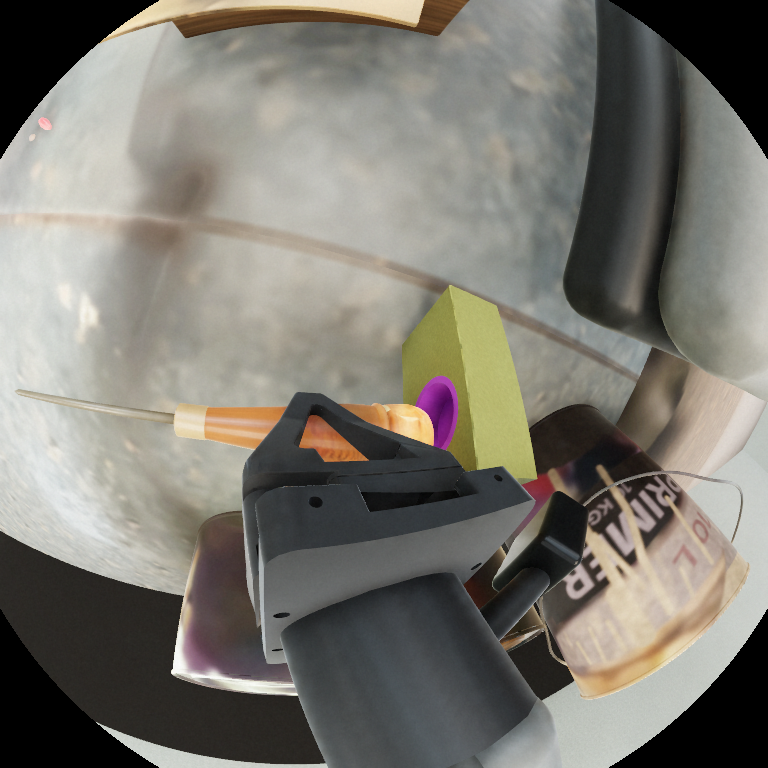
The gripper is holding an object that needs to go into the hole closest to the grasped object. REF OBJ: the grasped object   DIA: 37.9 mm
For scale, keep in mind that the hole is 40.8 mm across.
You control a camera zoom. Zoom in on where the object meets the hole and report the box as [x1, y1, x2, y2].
[180, 220, 550, 590]
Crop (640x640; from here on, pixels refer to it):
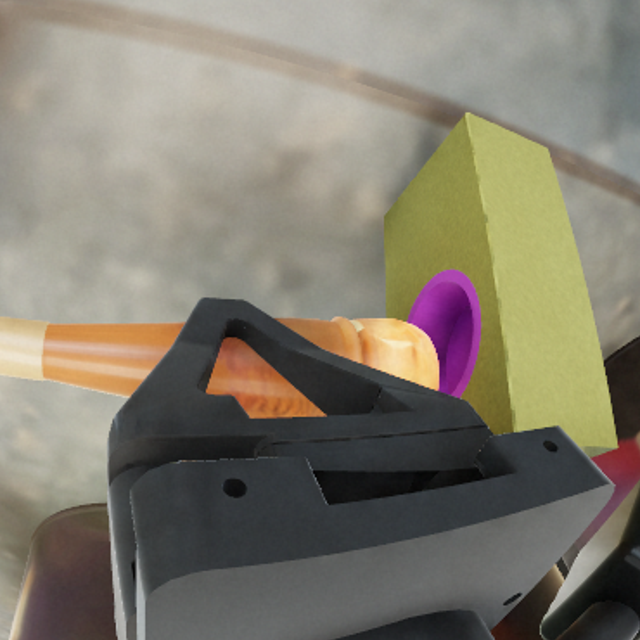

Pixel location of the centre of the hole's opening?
[435, 343]

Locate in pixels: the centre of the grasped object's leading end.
[416, 379]

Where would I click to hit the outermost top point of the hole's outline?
[447, 280]

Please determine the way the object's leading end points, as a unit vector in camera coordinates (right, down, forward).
[0.92, 0.11, 0.37]

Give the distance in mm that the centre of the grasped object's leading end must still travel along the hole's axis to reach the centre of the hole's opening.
1.3 mm

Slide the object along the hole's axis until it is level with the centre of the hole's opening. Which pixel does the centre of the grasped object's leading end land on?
[420, 379]

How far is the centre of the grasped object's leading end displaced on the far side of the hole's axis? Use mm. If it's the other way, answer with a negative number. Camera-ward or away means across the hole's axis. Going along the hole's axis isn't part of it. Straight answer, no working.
5.6

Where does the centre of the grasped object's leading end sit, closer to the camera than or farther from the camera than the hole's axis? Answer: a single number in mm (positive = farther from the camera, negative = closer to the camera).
5.6

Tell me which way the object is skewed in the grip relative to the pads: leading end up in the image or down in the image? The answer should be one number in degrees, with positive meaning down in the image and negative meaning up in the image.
-1

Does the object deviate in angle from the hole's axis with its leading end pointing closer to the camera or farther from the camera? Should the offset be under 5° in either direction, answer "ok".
ok

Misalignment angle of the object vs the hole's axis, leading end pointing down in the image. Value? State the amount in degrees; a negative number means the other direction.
-7

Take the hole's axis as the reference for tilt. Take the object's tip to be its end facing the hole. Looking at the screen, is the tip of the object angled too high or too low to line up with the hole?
Too high
